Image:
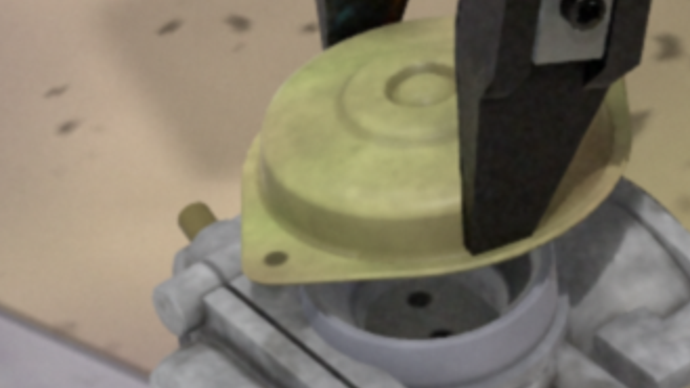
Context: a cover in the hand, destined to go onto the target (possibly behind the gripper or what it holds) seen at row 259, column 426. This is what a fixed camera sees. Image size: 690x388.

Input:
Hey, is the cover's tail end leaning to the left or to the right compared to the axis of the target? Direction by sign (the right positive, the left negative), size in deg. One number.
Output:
-4
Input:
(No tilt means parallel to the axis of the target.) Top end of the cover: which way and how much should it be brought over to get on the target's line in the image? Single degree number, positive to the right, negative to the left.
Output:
4°
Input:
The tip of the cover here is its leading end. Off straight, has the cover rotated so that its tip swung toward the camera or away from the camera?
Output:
Toward the camera
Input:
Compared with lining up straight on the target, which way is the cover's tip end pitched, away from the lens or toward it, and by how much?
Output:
Toward the lens, 4°
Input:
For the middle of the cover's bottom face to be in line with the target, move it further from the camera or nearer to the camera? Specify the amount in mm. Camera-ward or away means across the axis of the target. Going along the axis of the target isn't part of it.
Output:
Nearer, 9.3 mm
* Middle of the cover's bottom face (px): (436, 158)
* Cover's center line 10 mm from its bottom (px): (425, 97)
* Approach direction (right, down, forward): [0.09, 0.76, 0.64]
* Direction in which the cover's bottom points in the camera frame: [0.16, 0.80, 0.58]
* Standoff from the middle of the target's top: 9.5 mm
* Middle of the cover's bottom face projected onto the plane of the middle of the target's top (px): (441, 212)
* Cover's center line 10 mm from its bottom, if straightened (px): (430, 99)
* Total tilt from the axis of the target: 6°
